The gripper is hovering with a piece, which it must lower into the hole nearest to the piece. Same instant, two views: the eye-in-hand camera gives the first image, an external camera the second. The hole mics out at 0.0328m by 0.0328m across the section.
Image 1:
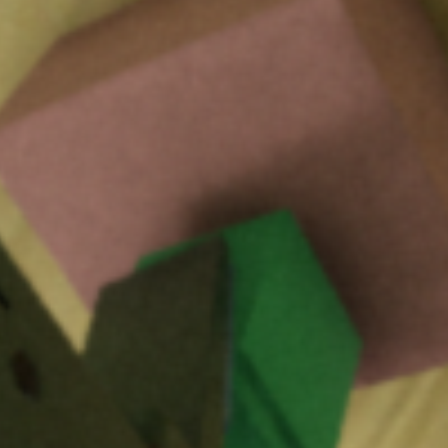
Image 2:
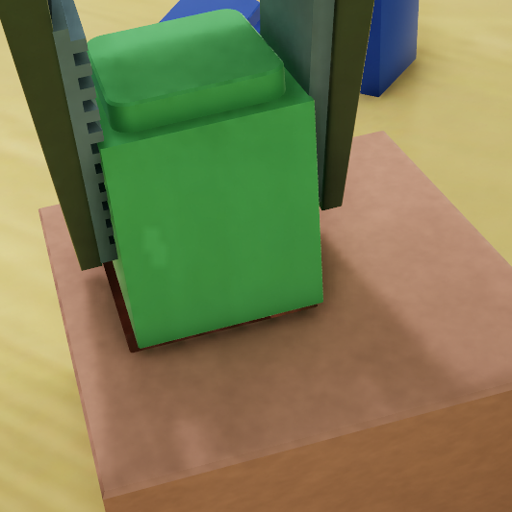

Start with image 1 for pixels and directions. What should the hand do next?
Move the piece 1.7 mm further from the camera. Then guide it straight in.
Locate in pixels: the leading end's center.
(251, 299)
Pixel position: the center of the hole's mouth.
(250, 303)
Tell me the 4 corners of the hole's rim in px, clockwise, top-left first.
(135, 261), (287, 208), (364, 346), (217, 388)
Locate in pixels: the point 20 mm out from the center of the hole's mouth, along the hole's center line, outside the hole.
(226, 369)
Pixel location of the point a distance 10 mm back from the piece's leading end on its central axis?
(239, 332)
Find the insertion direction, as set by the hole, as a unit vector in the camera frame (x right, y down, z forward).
[0.24, -0.63, 0.74]
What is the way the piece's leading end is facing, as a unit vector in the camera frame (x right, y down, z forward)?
[0.25, -0.64, 0.72]
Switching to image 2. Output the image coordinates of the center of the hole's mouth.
(199, 271)
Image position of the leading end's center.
(207, 269)
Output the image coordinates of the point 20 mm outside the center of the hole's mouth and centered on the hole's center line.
(188, 180)
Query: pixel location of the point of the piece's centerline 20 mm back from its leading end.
(194, 177)
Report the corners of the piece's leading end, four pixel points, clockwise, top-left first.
(106, 241), (263, 203), (324, 303), (139, 350)
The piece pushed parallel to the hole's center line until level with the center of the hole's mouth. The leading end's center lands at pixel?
(207, 273)
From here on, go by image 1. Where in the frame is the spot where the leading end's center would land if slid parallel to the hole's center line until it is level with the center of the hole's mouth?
(252, 297)
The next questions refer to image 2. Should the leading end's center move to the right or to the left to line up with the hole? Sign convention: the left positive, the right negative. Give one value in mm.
1.5
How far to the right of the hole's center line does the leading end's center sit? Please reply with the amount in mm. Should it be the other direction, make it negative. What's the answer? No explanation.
1.5
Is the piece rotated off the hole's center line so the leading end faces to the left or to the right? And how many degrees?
Right, 1 deg
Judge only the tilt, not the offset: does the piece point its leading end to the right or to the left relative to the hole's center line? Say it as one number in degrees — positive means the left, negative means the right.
-1
